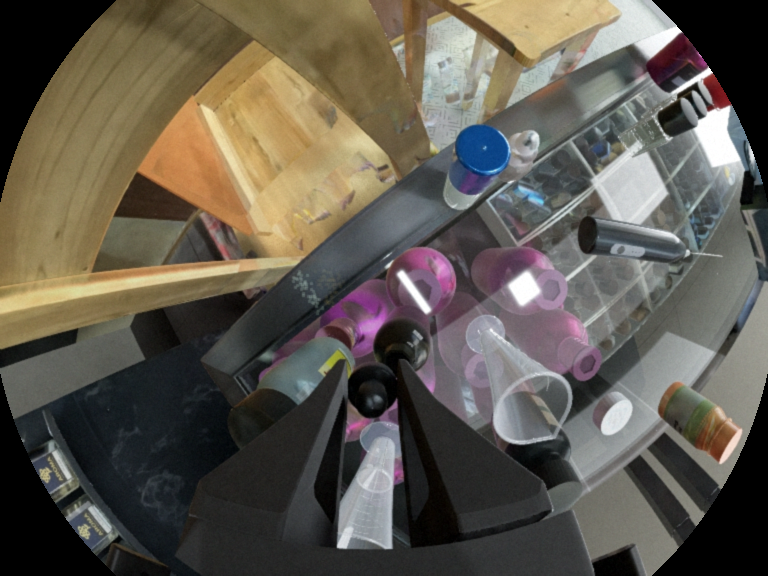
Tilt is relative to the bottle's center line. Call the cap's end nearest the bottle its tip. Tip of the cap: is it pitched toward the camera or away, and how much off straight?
Away, 17°
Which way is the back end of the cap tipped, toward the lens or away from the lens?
Toward the lens
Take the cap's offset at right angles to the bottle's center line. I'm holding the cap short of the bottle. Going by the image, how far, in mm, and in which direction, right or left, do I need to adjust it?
7.7 mm, right
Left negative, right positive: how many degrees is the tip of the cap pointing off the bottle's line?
-5°
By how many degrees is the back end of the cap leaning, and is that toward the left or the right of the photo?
5°, toward the right.
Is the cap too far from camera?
Yes
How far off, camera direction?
4.7 mm too far from the camera.
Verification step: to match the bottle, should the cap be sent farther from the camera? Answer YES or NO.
NO
